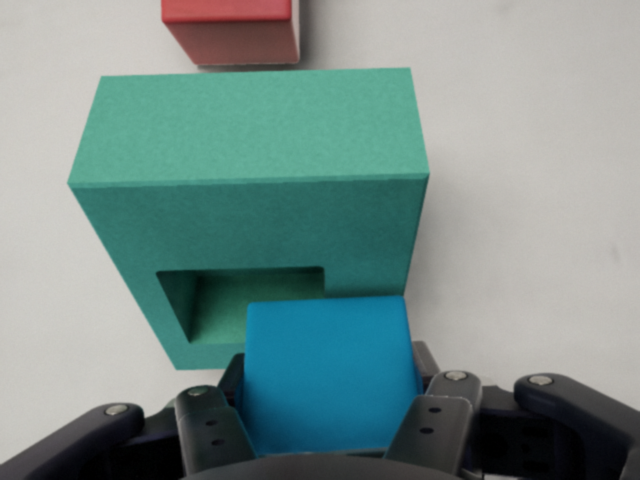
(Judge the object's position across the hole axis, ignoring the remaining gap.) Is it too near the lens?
No
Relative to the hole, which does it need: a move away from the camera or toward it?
toward
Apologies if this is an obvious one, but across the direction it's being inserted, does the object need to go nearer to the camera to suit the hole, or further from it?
nearer
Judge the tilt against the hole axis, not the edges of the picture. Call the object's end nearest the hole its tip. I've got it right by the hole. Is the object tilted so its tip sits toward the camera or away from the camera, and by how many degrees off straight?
Tip away from the camera, 4°
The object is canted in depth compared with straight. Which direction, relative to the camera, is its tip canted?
Away from the camera
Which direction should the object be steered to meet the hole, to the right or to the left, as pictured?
It should be steered to the left.
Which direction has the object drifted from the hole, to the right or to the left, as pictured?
It has drifted to the right.
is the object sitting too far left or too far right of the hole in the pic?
too far right
